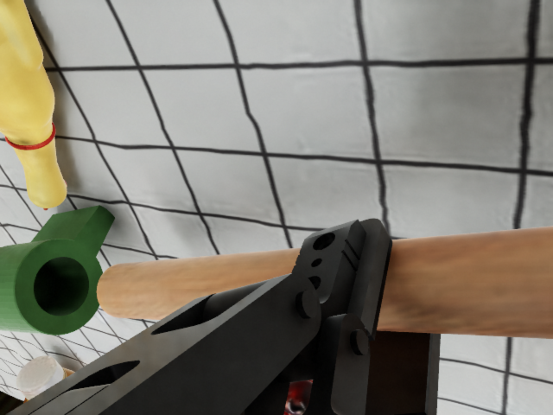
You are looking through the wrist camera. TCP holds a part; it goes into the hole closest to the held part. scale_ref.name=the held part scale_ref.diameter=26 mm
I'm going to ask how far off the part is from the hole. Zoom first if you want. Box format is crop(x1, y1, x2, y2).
crop(0, 115, 300, 415)
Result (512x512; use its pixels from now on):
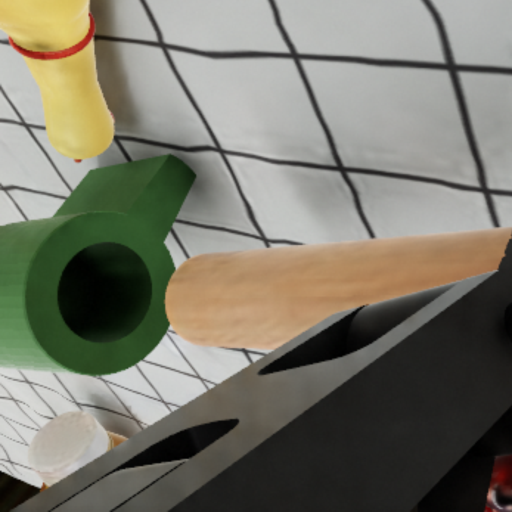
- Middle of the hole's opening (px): (106, 292)
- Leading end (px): (206, 299)
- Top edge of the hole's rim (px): (108, 242)
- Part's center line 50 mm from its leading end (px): (308, 297)
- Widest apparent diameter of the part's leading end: 93 px
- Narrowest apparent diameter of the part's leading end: 83 px
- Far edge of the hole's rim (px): (152, 291)
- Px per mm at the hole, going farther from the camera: 3.2
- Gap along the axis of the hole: 31.1 mm
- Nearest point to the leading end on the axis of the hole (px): (166, 290)
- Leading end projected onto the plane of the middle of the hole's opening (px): (146, 300)

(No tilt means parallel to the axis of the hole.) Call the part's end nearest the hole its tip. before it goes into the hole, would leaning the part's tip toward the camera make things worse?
no

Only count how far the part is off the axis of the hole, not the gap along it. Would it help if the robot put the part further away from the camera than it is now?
No

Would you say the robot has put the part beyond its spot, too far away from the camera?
Yes

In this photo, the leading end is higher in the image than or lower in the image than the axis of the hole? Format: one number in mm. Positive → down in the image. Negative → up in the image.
2.7

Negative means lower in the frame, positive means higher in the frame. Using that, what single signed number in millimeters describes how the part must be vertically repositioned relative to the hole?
+2.7 mm

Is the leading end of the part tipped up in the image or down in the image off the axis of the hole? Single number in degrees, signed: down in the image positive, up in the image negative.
0
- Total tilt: 6°
